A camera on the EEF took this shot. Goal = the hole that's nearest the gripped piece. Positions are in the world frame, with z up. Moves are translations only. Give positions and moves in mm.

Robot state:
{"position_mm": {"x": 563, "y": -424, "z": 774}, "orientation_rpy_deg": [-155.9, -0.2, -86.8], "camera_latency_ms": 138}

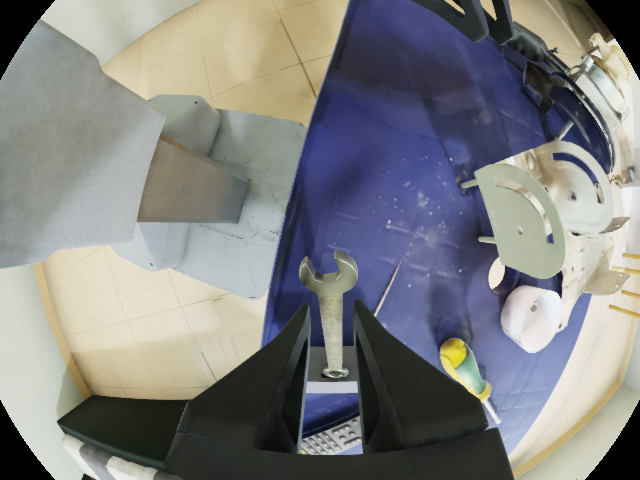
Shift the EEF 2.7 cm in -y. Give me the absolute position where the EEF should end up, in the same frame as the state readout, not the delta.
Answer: {"x": 563, "y": -451, "z": 774}
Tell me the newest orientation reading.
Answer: [-155.9, -0.2, -86.8]
